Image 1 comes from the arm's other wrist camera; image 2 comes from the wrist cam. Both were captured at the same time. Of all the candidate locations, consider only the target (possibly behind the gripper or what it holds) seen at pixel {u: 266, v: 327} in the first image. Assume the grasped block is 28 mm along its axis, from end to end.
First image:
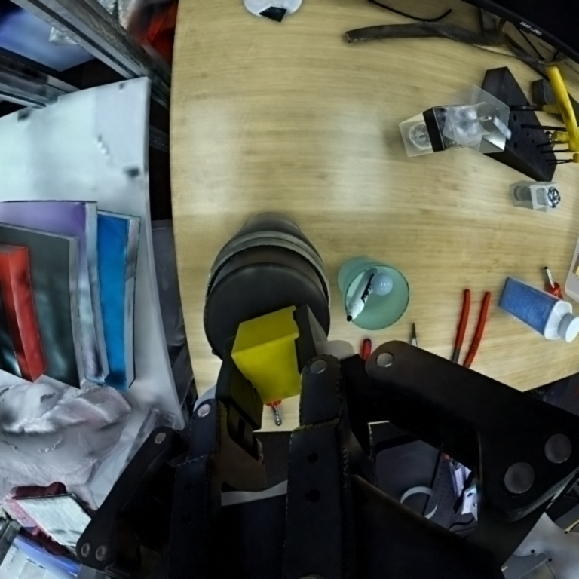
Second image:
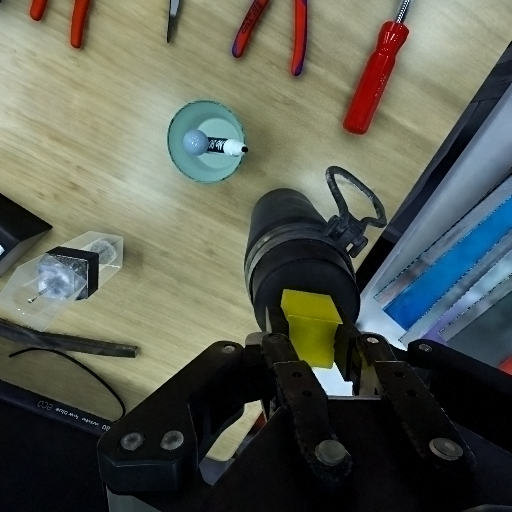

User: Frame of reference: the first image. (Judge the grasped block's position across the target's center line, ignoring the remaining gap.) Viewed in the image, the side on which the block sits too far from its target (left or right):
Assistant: Right

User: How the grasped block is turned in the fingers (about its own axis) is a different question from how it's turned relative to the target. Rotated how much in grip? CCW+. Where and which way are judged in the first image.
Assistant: -6°
